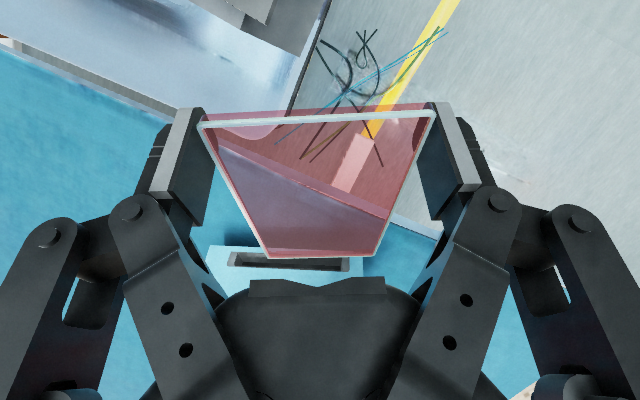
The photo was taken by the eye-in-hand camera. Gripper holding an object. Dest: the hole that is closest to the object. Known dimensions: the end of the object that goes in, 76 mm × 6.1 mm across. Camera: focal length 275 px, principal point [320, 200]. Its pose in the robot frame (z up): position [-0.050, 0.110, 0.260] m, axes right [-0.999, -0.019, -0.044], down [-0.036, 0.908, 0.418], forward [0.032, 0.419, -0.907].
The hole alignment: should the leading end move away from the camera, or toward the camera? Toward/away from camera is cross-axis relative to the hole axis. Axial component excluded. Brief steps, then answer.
Leading end at [321, 254], hole at [288, 261]
Gap along the axis ≈ 13.9 mm
Pushed straight in, it lands at [321, 262]
Its miss has a component of 5.5 px toward the camera
Scale that way ≈ 1.25 px/mm
Offset = 5.5 / 1.25 = 4.4 mm
=> away

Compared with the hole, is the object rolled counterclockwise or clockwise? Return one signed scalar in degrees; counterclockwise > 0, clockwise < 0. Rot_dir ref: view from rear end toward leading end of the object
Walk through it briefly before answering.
Across its leading end, its midline runs from [269, 255] to [373, 253]
Matched to the hole, that would run from [269, 252] to [373, 256]
So it's rolled about 4° counterclockwise
=> 4

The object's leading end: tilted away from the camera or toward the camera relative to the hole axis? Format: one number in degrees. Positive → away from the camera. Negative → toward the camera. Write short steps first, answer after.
Leading end at [321, 254]
50 mm back along its center line: [319, 220]
If it were straight, that would be at [321, 215]
The difference has a component of 3.8 px toward the camera
At about 1.52 px/mm, that's 3.8 / 1.52 = 2.5 mm
Its rear end leans asin(2.5 / 50) = 3° that way, so its leading end points away from the camera
=> 3

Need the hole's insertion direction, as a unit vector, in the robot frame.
[0.00, 0.87, -0.48]

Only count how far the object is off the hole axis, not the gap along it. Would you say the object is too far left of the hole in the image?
No

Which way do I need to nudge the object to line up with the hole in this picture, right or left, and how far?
Left, 24.4 mm

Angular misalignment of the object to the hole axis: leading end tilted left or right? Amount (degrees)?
right, 1°

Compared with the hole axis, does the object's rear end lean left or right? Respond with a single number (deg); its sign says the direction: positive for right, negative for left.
-1

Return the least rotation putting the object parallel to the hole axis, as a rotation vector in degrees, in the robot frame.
[3, 0, -1]

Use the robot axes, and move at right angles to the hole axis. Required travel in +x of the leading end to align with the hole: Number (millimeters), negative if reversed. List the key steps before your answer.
Move right ≈ -24.4 mm, along [-0.98, -0.09, -0.17]
Move away from the camera ≈ 4.4 mm, along [0.19, -0.48, -0.86]
x: -24.4 × -0.98 + 4.4 × 0.19 = 24.7 mm
=> 24.7

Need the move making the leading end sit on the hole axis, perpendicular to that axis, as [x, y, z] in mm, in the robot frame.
[24.8, 0.2, 0.3]

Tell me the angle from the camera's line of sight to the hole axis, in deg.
25°

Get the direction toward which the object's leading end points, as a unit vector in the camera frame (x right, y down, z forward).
[0.02, 0.55, 0.84]

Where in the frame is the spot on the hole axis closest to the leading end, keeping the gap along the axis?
[286, 253]
